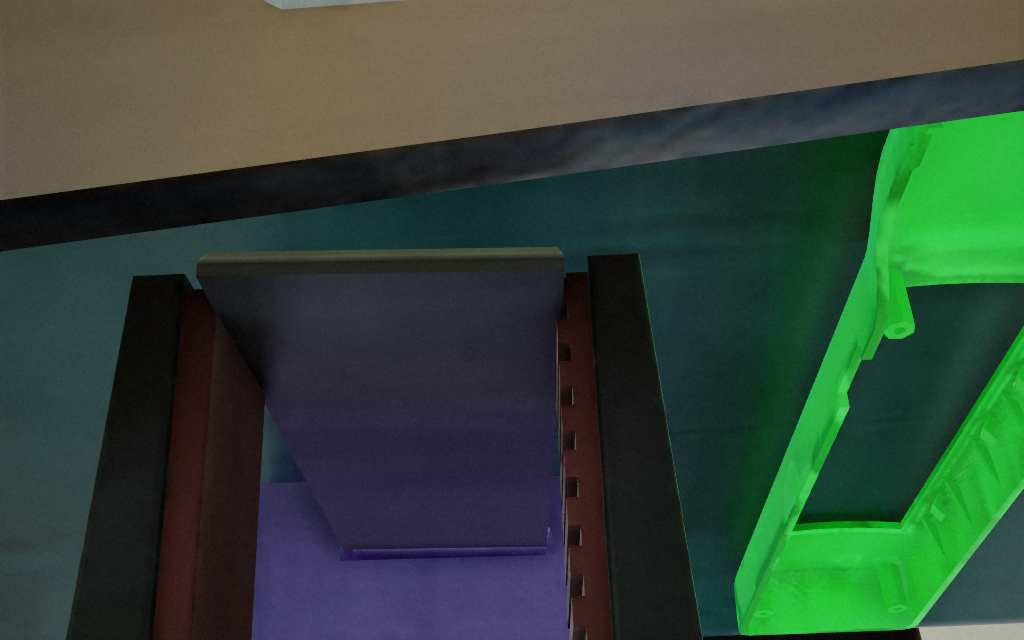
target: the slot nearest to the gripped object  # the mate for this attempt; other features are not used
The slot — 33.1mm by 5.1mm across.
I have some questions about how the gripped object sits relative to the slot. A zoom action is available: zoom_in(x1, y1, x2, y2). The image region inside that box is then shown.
zoom_in(210, 160, 690, 640)
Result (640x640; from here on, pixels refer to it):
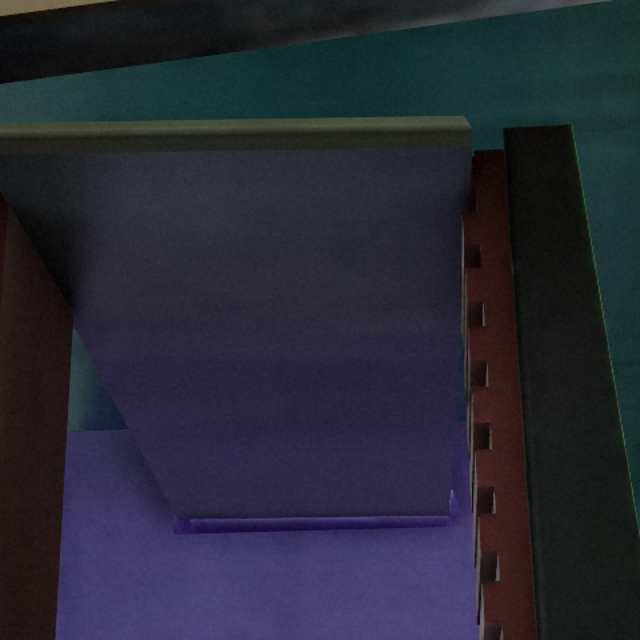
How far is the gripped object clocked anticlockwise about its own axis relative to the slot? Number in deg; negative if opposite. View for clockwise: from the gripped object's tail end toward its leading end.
-1.0
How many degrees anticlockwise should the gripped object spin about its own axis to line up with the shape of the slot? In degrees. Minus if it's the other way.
1.0
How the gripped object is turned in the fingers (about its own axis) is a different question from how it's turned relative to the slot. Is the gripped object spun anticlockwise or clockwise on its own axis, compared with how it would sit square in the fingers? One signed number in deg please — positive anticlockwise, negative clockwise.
-1.2
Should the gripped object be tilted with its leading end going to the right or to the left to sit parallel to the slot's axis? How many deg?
left, 1.3 deg
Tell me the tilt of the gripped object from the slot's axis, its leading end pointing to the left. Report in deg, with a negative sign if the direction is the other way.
-1.3
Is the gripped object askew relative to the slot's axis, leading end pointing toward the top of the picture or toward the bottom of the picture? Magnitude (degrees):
down, 2.2 deg
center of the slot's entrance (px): (316, 508)
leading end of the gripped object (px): (313, 504)
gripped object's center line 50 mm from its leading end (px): (279, 358)
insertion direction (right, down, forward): [-0.01, 0.38, 0.92]
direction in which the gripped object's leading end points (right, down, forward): [0.01, 0.42, 0.91]
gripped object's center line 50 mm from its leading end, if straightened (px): (292, 379)
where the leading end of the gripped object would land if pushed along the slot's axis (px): (314, 510)
